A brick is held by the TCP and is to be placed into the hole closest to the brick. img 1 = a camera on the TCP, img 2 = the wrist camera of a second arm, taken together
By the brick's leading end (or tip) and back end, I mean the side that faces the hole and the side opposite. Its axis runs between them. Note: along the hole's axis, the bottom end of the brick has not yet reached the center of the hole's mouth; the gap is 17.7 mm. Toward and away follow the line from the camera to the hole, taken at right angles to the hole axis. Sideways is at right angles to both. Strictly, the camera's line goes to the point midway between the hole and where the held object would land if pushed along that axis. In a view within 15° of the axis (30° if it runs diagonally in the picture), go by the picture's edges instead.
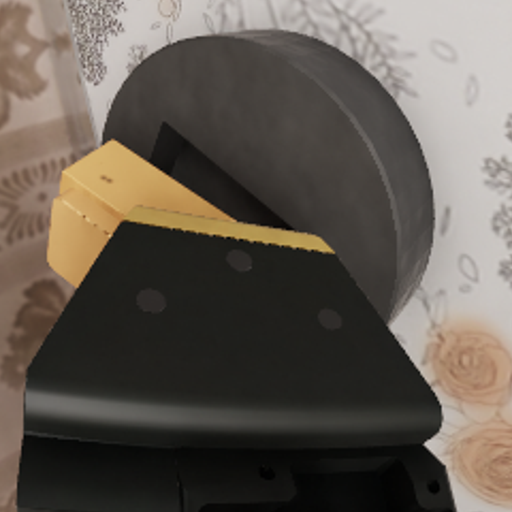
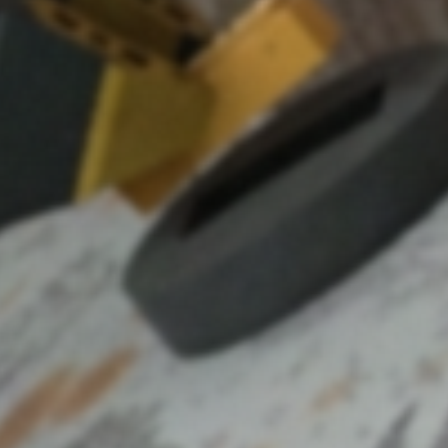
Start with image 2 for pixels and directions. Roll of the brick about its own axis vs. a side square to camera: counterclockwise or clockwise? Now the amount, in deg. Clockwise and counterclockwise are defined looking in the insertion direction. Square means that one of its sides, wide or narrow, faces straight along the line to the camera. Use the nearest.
16 deg clockwise
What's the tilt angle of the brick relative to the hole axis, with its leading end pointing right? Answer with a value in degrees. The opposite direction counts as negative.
9
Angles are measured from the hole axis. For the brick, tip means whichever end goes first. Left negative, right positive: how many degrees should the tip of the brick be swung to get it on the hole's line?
-9°
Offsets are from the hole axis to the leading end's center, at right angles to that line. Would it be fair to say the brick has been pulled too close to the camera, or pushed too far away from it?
pulled
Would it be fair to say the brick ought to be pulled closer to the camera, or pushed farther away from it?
pushed
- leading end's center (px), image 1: x=194, y=246
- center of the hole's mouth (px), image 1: x=222, y=227
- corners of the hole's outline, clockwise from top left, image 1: x=163, y=120, x=332, y=261, x=281, y=333, x=135, y=200
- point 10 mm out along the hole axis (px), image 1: x=200, y=239
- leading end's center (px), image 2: x=242, y=122
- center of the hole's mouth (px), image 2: x=282, y=156
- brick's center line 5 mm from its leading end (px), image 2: x=231, y=110
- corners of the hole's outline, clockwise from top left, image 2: x=194, y=199, x=388, y=77, x=381, y=113, x=177, y=244
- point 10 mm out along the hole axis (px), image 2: x=266, y=131
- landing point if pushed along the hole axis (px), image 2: x=271, y=168
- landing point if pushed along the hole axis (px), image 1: x=235, y=223
